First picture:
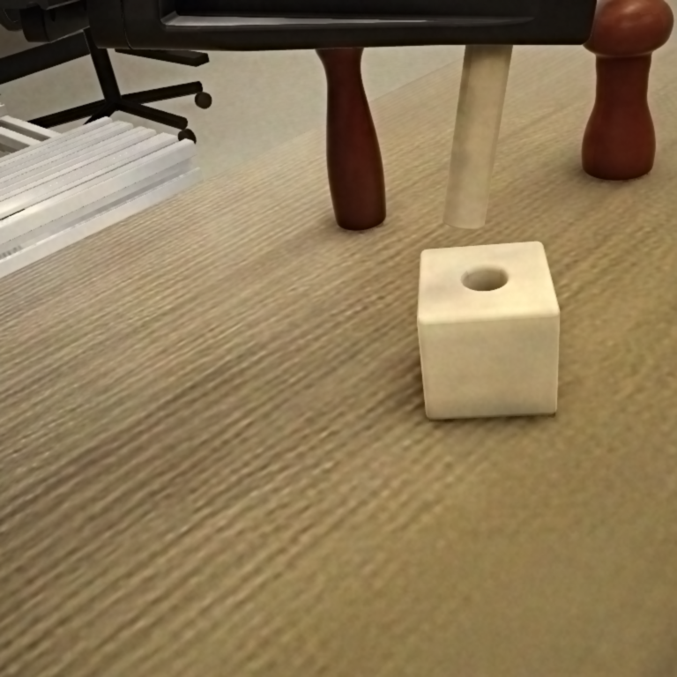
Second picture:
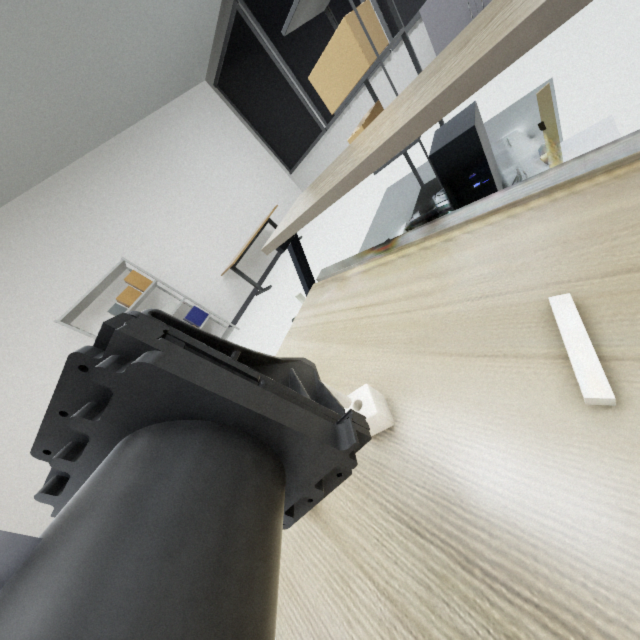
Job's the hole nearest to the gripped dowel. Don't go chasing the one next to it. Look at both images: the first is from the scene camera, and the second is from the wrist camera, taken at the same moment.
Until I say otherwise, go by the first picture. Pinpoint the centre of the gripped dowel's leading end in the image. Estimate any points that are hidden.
(463, 223)

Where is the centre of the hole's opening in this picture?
(484, 276)

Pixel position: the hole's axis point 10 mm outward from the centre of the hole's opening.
(483, 236)

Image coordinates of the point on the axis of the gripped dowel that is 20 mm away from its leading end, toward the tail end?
(477, 127)

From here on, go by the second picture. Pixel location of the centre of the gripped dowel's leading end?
(348, 403)

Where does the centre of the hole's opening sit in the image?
(357, 404)

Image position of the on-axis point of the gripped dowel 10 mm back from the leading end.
(338, 398)

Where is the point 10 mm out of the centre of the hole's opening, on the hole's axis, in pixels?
(350, 400)

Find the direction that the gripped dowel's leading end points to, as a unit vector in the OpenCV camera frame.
[0.80, 0.54, 0.26]

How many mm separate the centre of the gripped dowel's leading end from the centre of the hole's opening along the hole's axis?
13.5 mm

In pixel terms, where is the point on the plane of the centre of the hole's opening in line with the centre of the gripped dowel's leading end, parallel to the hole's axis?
(358, 409)

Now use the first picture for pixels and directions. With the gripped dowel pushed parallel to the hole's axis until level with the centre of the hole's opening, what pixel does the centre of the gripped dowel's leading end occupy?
(465, 277)

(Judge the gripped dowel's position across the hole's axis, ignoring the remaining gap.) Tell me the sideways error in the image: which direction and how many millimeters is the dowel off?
Left, 4.1 mm

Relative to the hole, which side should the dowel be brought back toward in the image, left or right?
Right

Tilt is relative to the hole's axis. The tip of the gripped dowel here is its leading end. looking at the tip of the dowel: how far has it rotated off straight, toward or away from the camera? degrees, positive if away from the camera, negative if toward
-9.6°

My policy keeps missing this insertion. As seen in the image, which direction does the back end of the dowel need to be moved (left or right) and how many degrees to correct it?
Left, 10.5 degrees

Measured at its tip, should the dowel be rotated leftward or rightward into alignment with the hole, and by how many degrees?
Rightward, 10.5°
